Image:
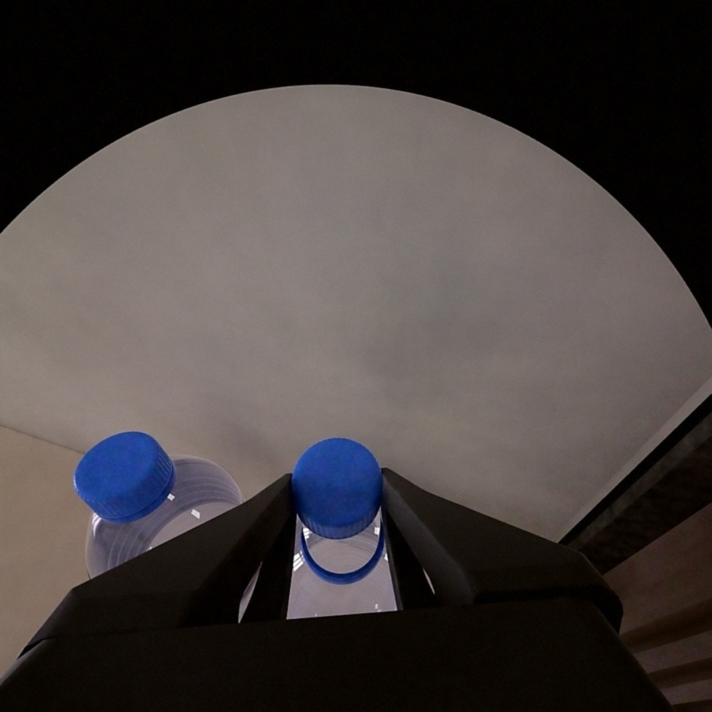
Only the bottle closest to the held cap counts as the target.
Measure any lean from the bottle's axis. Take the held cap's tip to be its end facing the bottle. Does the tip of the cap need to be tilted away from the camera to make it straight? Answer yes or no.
no
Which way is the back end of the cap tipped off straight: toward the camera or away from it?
The back end is tipped toward the camera.
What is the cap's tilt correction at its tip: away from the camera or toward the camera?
The tip needs 7.2° toward the camera.
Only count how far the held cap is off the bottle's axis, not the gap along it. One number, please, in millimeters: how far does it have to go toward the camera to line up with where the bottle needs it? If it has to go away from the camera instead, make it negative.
+7.6 mm
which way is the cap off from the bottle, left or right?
left
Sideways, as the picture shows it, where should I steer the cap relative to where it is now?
Further right
